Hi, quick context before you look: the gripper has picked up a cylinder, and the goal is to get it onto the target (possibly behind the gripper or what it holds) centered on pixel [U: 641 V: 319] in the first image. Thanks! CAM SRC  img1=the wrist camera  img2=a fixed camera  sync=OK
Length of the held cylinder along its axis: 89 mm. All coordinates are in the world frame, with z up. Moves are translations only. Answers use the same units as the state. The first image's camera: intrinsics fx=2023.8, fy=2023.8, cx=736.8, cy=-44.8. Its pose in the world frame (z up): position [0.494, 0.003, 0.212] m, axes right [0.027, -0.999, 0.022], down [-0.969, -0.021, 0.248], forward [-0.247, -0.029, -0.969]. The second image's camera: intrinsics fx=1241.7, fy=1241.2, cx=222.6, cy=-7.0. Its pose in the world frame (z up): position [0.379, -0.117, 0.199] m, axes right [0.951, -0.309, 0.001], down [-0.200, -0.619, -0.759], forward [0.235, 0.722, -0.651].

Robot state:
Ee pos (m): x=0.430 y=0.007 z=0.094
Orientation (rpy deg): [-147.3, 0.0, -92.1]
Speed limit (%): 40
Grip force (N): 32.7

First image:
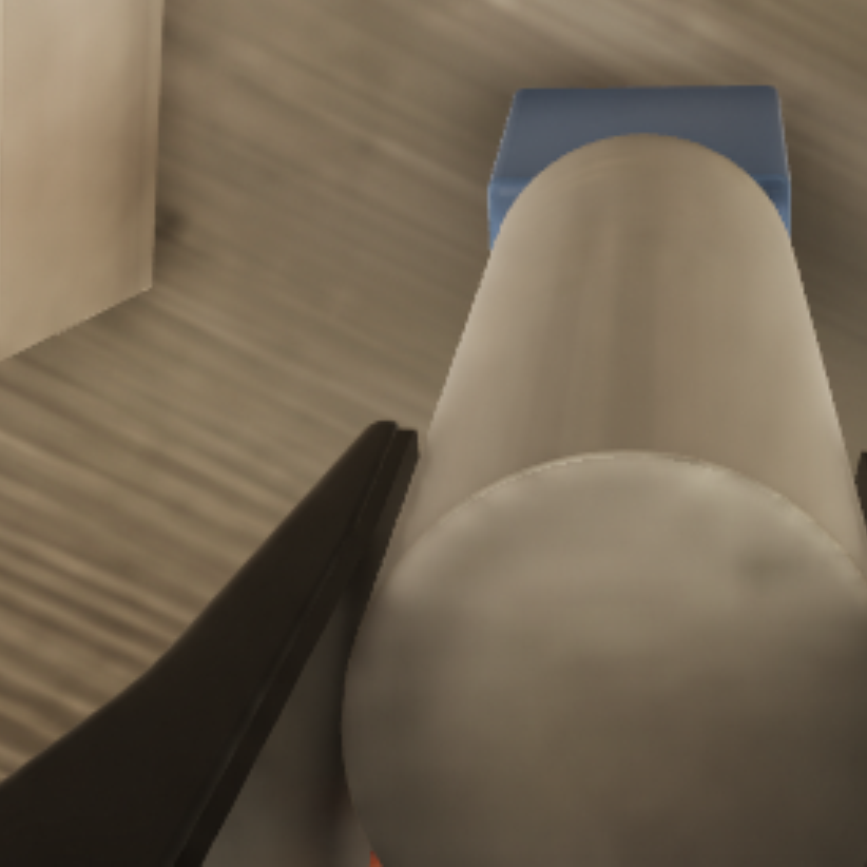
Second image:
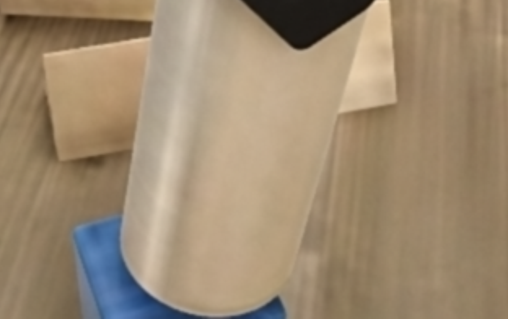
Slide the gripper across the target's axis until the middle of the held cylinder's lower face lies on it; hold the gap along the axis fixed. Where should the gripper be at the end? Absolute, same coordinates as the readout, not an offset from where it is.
x=0.425 y=0.007 z=0.094
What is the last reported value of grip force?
32.7 N
